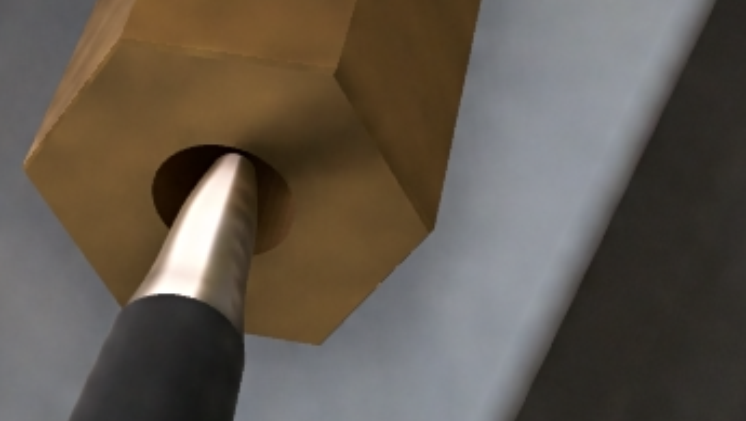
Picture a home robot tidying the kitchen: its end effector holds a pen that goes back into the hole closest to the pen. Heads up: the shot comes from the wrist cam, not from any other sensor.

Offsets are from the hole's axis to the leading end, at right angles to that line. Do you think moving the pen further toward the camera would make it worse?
Yes

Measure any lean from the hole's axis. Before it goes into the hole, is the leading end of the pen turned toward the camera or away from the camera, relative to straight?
away
